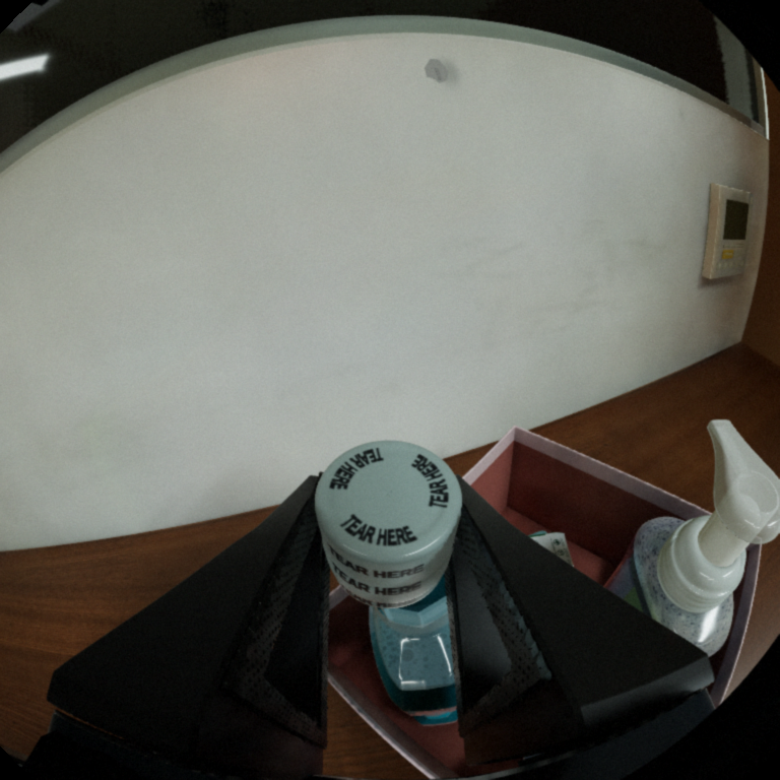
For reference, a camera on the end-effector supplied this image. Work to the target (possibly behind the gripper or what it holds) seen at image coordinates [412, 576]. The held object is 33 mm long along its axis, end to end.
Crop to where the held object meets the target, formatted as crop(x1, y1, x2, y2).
crop(240, 420, 510, 690)
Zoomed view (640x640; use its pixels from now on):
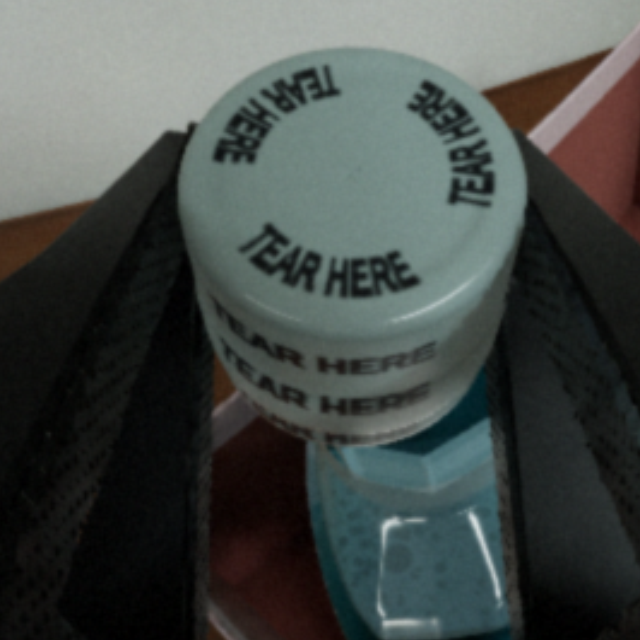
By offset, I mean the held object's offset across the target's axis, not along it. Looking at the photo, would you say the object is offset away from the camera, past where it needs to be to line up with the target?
Yes
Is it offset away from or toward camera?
Away
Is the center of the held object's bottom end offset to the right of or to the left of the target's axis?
Left
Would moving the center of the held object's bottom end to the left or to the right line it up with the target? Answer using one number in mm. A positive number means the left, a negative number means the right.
-5.0
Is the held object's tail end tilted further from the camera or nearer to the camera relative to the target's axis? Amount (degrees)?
7° nearer
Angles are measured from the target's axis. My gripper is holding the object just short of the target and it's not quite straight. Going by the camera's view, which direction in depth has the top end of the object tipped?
Toward the camera
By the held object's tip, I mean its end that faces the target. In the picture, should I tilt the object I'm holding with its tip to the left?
No
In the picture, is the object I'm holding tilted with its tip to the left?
Yes
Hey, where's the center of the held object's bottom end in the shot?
[352, 322]
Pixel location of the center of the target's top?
[409, 371]
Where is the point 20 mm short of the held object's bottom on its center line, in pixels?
[352, 240]
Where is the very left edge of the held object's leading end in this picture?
[218, 345]
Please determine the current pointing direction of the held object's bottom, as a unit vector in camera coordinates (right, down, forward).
[0.00, 0.77, 0.64]
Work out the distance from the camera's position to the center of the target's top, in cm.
11.2 cm
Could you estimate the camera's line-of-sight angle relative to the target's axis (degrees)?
27
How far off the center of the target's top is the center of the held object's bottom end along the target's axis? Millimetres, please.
10.4 mm
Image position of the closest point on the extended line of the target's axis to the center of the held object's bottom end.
[400, 333]
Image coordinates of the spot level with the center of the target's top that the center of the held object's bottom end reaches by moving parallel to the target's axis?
[364, 361]
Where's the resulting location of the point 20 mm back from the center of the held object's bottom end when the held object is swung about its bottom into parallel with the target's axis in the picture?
[323, 225]
